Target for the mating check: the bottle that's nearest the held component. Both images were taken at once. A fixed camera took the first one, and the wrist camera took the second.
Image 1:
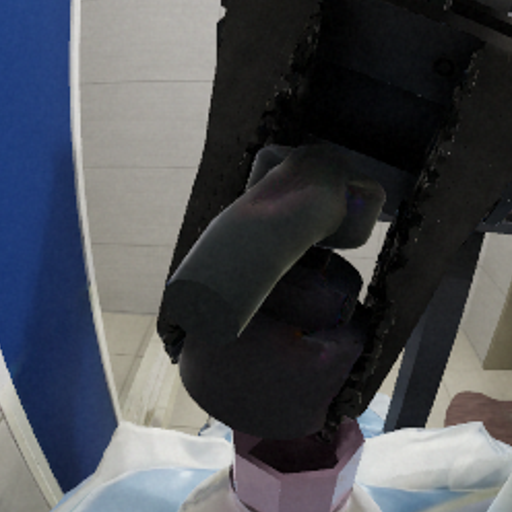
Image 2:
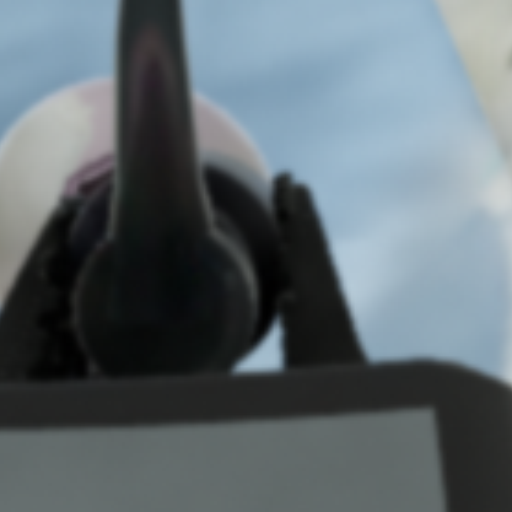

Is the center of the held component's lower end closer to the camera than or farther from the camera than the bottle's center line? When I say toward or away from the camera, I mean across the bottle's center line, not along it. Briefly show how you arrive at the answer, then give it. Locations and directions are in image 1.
Leading end at (260, 377), bottle at (296, 427)
Gap along the axis ≈ 6.7 mm
Pushed straight on, it lands at (259, 403)
Its miss has a component of 21.8 px farther from the camera
Scale that way ≈ 3.71 px/mm
Offset = 21.8 / 3.71 = 5.9 mm
=> farther
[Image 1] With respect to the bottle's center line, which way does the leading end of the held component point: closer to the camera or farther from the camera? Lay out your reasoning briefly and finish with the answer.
If it were straight, the held component would be seen about 49° from end-on
It's seen about 52° from end-on
Its tail end leans 52 - 49 = 3° farther from the camera, so its leading end points closer to the camera
=> closer
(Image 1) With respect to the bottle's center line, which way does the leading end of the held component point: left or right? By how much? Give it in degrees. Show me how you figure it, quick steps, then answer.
Leading end at (260, 377)
30 mm back along its center line: (312, 230)
If it were straight, that would be at (266, 223)
The difference has a component of 46.5 px right
At about 6.58 px/mm, that's 46.5 / 6.58 = 7.1 mm
Its tail end leans asin(7.1 / 30) = 14° that way, so its leading end points left
=> left, 14°
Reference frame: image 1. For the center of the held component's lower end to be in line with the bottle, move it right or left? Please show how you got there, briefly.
Leading end at (260, 377), bottle at (296, 427)
Gap along the axis ≈ 6.7 mm
Pushed straight on, it lands at (259, 403)
Its miss has a component of 38.9 px left
Scale that way ≈ 5.31 px/mm
Offset = 38.9 / 5.31 = 7.3 mm
=> right
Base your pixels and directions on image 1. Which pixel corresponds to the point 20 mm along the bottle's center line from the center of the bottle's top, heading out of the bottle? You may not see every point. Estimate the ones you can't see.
(306, 340)
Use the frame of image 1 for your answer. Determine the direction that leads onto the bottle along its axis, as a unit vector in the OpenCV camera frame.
[-0.09, 0.88, 0.48]
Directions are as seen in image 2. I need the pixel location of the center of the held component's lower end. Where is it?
(192, 252)
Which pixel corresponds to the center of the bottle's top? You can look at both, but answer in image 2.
(132, 228)
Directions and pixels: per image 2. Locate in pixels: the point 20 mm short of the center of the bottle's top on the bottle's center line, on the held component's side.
(135, 232)
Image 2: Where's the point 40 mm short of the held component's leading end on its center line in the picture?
(144, 307)
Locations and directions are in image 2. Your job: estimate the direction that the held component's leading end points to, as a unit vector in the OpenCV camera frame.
[0.20, -0.04, 0.98]
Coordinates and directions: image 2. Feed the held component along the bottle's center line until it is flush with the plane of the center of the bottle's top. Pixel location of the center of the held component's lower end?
(188, 250)
